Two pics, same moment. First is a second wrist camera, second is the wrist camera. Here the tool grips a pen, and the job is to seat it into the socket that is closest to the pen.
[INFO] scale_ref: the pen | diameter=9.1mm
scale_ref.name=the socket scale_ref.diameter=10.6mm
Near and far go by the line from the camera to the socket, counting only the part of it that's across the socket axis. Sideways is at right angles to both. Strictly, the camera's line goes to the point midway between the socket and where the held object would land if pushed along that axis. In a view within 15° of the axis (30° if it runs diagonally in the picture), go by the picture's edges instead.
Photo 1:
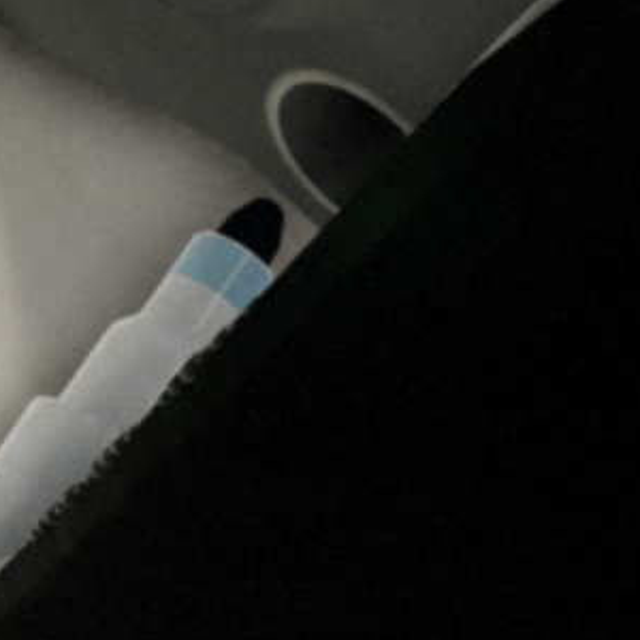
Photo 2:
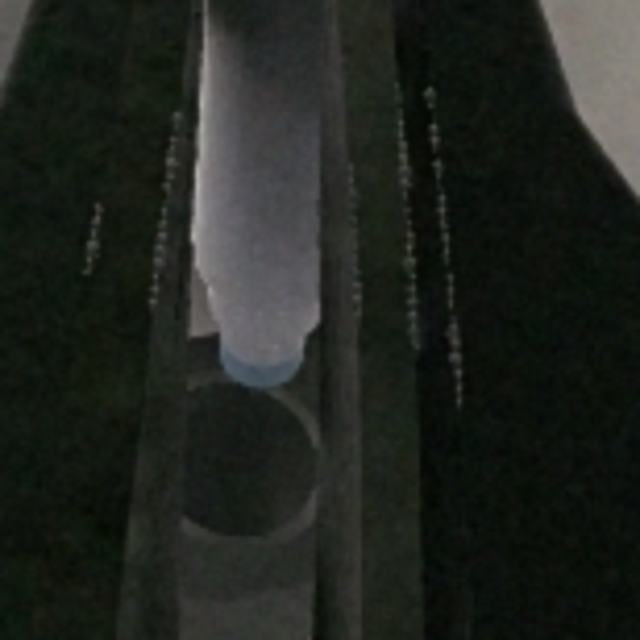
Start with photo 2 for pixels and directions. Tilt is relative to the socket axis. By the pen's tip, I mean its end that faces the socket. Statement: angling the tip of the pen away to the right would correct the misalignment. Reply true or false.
false

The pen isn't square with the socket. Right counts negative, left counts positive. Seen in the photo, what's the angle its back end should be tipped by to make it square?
-10.0°

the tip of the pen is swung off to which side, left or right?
right

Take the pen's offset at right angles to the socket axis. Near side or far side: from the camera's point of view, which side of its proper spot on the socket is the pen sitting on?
Far side

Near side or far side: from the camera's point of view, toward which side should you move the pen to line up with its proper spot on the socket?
Near side
